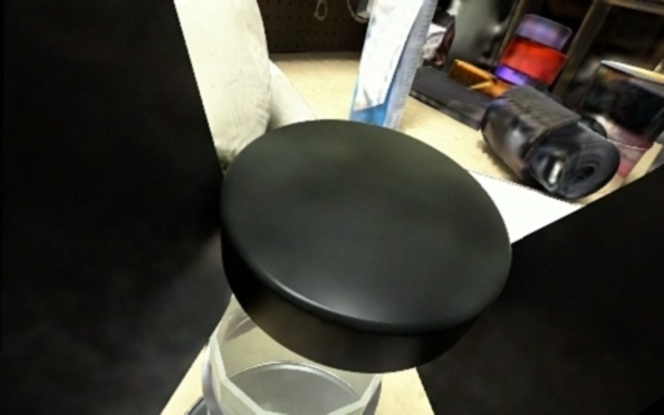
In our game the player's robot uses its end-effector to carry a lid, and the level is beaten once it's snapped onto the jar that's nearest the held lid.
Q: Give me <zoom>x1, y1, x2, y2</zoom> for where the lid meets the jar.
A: <zoom>80, 25, 470, 415</zoom>
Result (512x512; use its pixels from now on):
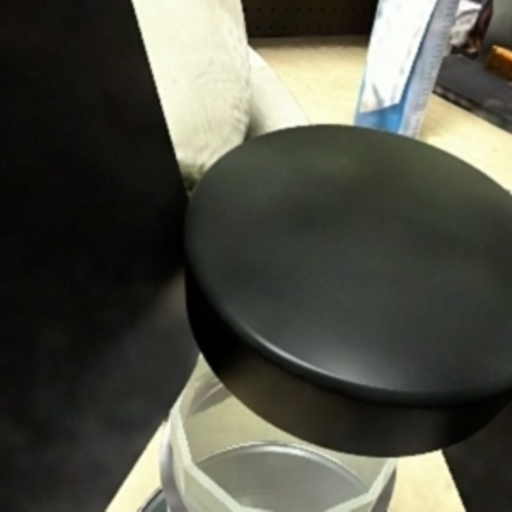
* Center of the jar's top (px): [293, 400]

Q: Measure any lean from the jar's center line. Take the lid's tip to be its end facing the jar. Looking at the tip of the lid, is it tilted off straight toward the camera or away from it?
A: Away
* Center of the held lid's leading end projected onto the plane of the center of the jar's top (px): [323, 411]
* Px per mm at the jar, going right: 5.3
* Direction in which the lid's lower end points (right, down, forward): [-0.18, 0.71, 0.68]
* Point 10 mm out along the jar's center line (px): [301, 366]
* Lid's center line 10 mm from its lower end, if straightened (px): [376, 233]
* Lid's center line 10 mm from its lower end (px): [376, 239]
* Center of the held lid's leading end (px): [360, 287]
